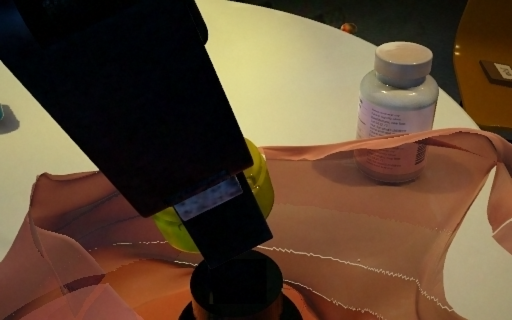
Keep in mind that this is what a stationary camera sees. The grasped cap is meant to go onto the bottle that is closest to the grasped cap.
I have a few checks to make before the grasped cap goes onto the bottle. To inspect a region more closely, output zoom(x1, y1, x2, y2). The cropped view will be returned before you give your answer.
zoom(120, 100, 340, 320)
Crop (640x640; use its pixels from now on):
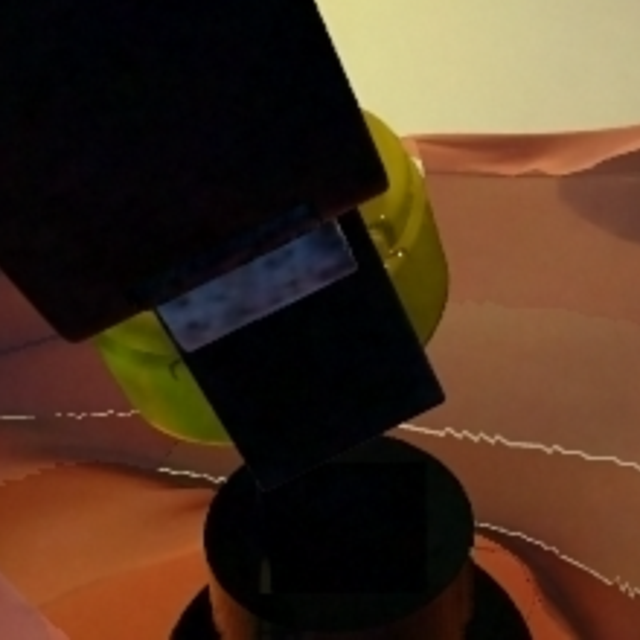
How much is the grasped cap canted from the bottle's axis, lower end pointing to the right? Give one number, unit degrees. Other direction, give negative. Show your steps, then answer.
Lower end at x=282, y=312
10 mm back along its center line: x=254, y=249
If it were straight, that would be at x=276, y=242
The difference has a component of 22.6 px to the left
At about 9.01 px/mm, that's 22.6 / 9.01 = 2.5 mm
Its tail end leans asin(2.5 / 10) = 14° that way, so its lower end points to the right
Answer: +14
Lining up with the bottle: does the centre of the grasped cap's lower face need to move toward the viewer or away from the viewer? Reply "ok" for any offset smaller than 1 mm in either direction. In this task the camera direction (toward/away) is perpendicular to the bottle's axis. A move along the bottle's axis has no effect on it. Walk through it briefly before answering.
Lower end at x=282, y=312, bottle at x=338, y=524
Gap along the axis ≈ 26.5 mm
Pushed straight on, it lands at x=296, y=478
Its miss has a component of 49.9 px away from the viewer
Scale that way ≈ 5.97 px/mm
Offset = 49.9 / 5.97 = 8.4 mm
Answer: toward
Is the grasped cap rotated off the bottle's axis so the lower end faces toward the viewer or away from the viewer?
away
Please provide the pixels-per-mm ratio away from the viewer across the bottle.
6.2
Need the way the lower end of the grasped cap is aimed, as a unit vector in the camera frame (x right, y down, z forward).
[0.27, 0.76, 0.59]
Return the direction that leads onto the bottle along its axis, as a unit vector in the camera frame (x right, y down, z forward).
[0.03, 0.83, 0.56]
